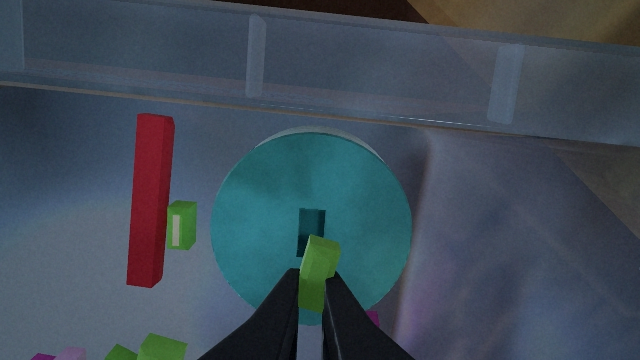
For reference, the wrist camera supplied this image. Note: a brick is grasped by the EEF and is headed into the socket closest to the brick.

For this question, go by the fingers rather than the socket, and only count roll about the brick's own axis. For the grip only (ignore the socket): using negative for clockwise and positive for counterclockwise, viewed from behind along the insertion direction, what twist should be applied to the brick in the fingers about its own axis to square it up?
14°
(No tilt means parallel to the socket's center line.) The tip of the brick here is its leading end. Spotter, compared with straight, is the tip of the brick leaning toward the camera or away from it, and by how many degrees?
Away from the camera, 6°
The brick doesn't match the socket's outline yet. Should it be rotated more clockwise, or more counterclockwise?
It should be rotated more counterclockwise.
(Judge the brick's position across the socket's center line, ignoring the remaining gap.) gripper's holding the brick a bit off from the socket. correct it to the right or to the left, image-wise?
to the left
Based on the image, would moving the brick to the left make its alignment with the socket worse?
No
